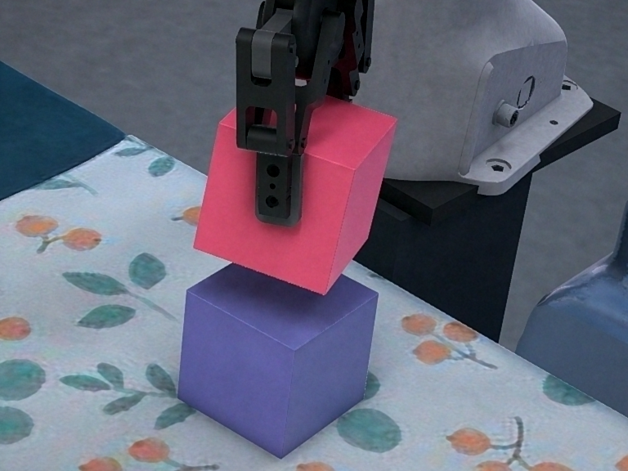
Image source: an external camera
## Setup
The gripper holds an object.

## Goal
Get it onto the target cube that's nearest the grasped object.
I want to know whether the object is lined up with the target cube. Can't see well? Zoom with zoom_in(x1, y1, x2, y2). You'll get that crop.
zoom_in(110, 80, 460, 430)
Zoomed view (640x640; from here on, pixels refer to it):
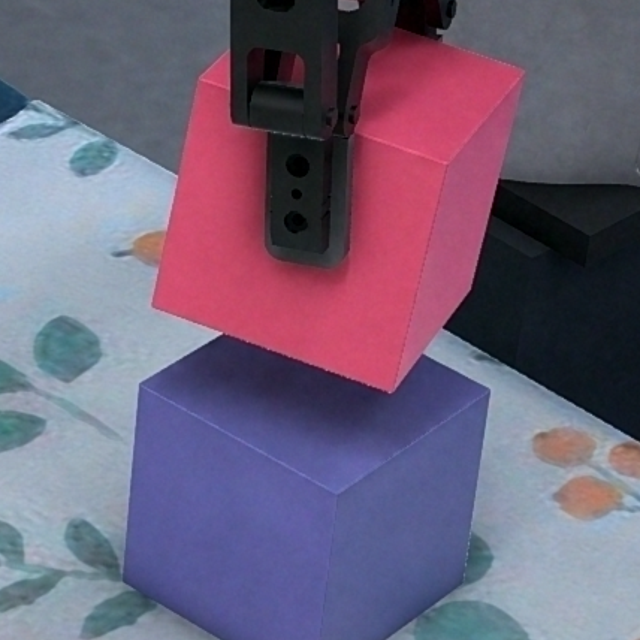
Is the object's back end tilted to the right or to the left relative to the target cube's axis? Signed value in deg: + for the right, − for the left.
+5
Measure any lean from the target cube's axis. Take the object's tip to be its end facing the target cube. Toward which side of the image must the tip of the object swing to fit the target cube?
Right
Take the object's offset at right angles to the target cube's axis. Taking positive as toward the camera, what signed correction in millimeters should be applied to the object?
+2 mm
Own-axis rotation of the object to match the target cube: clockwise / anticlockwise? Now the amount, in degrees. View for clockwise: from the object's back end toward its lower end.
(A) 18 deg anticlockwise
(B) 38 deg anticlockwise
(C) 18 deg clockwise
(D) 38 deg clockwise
C
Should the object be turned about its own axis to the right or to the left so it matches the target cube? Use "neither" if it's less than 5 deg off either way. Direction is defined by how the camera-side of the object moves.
left
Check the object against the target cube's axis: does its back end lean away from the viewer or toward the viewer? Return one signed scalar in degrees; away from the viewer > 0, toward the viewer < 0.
+5
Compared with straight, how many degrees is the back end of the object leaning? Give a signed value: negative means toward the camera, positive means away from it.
+5°
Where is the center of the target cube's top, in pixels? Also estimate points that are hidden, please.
[316, 385]
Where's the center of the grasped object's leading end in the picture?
[314, 298]
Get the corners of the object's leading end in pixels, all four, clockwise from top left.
[242, 210], [470, 290], [392, 394], [149, 307]
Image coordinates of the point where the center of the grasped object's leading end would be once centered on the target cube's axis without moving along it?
[326, 303]
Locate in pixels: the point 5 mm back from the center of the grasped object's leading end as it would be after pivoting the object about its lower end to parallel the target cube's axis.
[316, 283]
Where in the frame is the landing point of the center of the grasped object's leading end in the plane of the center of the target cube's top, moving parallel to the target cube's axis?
[304, 380]
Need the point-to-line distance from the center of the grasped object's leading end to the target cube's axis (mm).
4 mm
